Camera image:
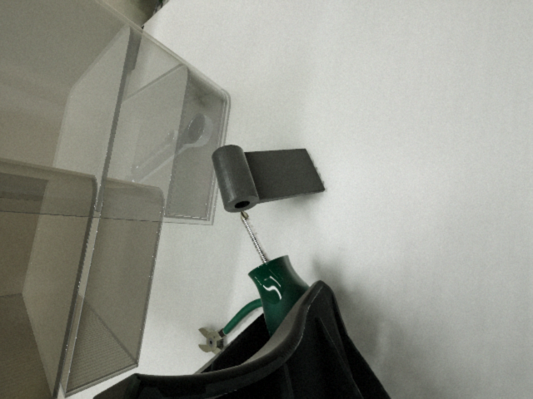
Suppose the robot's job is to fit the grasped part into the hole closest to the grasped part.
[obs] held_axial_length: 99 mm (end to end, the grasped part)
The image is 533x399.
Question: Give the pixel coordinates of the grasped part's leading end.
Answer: (241, 211)
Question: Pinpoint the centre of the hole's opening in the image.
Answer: (242, 204)
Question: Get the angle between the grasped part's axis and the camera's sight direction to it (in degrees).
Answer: 70 degrees
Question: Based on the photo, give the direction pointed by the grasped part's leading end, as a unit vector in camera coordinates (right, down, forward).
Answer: [-0.45, -0.82, 0.34]
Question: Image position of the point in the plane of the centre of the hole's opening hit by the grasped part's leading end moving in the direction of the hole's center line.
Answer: (240, 208)
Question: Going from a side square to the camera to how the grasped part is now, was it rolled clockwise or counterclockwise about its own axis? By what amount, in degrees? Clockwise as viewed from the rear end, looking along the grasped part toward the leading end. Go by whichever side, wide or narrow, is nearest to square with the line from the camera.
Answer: Unclear from this view: probably between 46 degrees clockwise and 7 degrees counterclockwise. I'd look again from closer, or from another side.
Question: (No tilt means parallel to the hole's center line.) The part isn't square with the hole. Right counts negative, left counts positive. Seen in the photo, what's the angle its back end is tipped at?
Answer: -9°
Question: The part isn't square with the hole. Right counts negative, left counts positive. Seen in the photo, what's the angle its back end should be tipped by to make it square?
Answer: 9°
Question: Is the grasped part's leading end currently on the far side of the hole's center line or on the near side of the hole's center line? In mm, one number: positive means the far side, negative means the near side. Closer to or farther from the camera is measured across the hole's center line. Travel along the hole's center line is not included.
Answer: 6
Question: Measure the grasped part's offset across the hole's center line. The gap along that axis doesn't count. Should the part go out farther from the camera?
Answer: No
